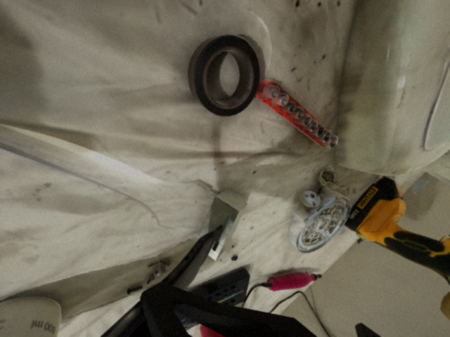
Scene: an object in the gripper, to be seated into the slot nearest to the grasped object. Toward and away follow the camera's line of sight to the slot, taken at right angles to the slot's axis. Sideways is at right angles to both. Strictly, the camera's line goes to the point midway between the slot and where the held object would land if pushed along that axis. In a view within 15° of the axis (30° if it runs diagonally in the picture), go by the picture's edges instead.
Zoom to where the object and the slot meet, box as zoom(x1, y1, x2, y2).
zoom(20, 97, 260, 337)
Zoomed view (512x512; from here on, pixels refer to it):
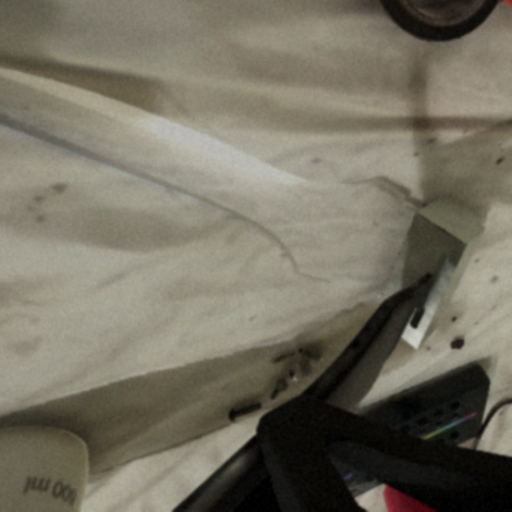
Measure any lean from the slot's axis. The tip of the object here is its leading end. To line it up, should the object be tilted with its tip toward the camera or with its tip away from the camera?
Tilt it 11° with its tip toward the camera.
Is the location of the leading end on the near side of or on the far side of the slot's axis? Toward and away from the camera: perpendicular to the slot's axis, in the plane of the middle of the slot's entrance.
far side
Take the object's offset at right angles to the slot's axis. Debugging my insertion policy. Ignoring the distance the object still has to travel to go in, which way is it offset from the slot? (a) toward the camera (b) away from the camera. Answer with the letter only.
b
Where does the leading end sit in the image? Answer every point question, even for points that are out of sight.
(412, 311)
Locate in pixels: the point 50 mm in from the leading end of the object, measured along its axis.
(354, 366)
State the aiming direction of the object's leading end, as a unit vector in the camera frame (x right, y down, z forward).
[0.33, -0.02, 0.94]
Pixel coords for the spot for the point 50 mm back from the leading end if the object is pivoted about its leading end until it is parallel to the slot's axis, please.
(338, 381)
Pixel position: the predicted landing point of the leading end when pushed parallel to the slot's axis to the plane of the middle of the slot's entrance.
(424, 299)
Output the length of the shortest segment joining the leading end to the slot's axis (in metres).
0.005 m
